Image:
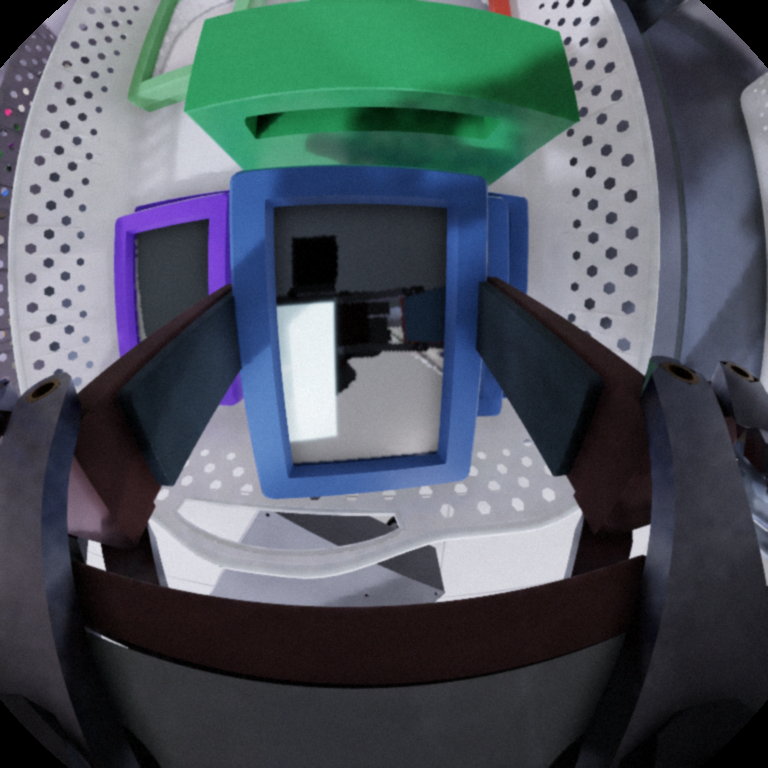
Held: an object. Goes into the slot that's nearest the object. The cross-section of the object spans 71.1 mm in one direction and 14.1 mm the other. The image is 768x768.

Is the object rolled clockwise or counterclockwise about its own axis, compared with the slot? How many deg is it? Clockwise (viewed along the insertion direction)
Clockwise, 6°

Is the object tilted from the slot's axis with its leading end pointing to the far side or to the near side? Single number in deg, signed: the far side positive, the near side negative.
-4

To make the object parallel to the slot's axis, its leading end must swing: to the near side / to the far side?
Far side
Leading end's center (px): x=361, y=168
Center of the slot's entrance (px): x=373, y=119
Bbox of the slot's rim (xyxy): [240, 118, 503, 139]
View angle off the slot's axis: 61°
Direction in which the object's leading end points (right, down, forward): [0.00, -0.94, -0.33]
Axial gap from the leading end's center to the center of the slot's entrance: 16.4 mm
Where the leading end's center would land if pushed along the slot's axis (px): x=361, y=119
